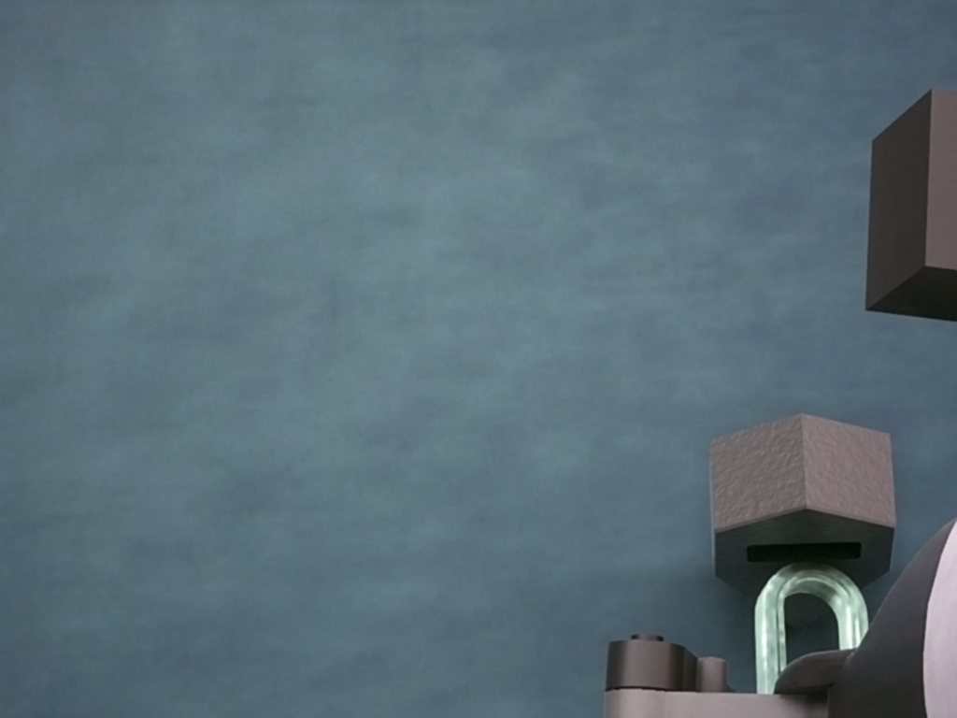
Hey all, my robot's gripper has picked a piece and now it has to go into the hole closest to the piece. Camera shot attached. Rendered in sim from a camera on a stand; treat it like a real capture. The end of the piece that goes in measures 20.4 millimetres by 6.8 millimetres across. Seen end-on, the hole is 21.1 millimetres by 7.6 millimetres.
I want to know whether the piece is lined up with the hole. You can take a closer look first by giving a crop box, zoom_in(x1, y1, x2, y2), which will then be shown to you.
zoom_in(690, 460, 910, 680)
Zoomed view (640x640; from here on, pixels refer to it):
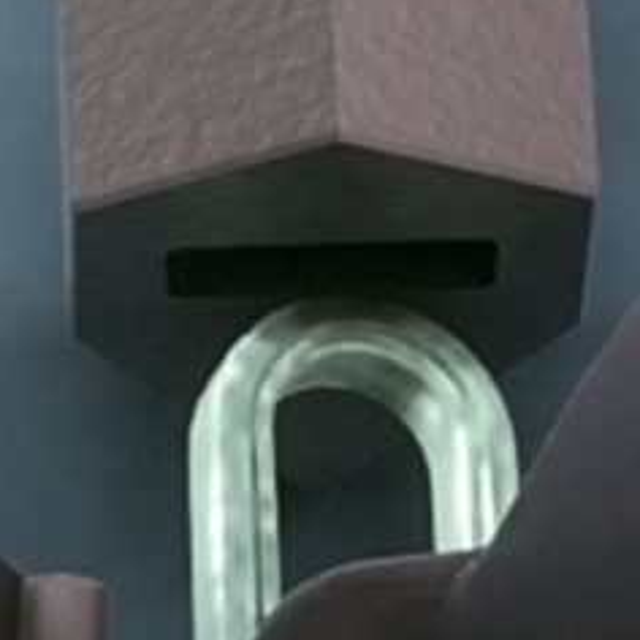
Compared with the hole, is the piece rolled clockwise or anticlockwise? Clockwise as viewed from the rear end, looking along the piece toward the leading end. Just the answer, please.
Clockwise
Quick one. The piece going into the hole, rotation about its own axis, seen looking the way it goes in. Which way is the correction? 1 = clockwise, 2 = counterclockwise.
2
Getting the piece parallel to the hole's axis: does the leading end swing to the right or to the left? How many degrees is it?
0 degrees
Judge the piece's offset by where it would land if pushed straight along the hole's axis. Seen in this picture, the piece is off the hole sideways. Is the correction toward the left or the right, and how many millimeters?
Toward the left, 0.8 mm
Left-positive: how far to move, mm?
0.8 mm
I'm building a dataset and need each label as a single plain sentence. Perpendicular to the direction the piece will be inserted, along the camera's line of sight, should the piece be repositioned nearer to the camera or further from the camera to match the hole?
It should be repositioned nearer to the camera.
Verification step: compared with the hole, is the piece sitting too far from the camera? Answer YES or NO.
YES
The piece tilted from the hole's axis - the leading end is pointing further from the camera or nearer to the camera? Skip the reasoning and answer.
Further
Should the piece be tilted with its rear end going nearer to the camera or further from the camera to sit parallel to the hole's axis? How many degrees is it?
2 degrees further
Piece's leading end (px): (345, 313)
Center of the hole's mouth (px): (330, 268)
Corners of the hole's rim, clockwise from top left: (165, 248), (499, 238), (494, 288), (163, 298)
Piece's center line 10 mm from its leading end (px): (352, 454)
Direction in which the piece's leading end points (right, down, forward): [0.00, -0.86, 0.50]
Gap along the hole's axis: 0.3 mm
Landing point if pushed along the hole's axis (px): (345, 309)
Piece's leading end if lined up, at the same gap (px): (331, 273)
